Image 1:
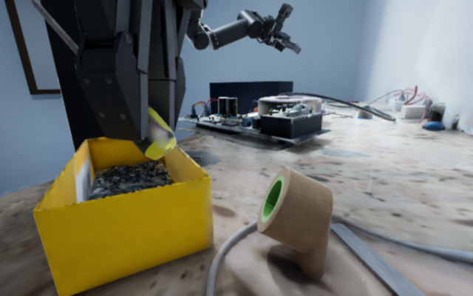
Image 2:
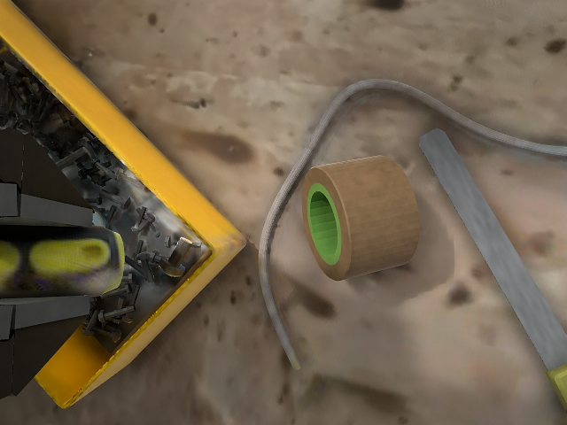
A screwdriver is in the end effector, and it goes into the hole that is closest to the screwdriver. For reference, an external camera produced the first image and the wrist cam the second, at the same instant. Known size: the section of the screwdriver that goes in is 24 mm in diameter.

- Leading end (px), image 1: x=166, y=151
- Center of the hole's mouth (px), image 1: x=272, y=198
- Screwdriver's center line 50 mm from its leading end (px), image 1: x=118, y=97
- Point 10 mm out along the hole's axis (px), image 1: x=258, y=191
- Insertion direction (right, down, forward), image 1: [0.90, 0.43, 0.01]
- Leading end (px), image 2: x=120, y=260
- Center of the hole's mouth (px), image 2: x=323, y=224
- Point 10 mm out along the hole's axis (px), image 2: x=299, y=229
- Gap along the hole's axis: 75.5 mm
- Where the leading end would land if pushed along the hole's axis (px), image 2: x=319, y=219
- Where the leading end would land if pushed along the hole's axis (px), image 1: x=269, y=200
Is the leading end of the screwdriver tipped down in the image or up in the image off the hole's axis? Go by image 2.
Down
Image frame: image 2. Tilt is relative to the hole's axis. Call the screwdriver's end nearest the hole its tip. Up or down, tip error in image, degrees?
Down 11°
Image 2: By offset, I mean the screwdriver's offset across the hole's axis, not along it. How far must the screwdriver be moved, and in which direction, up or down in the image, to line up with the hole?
2.2 mm down
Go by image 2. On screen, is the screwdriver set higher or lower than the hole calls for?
higher
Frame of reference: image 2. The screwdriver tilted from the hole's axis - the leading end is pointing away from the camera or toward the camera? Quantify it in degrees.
Away, 20°
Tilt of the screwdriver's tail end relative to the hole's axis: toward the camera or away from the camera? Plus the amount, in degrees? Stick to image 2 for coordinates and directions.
Toward, 20°
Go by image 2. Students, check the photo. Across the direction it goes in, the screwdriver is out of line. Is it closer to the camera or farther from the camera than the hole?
Farther
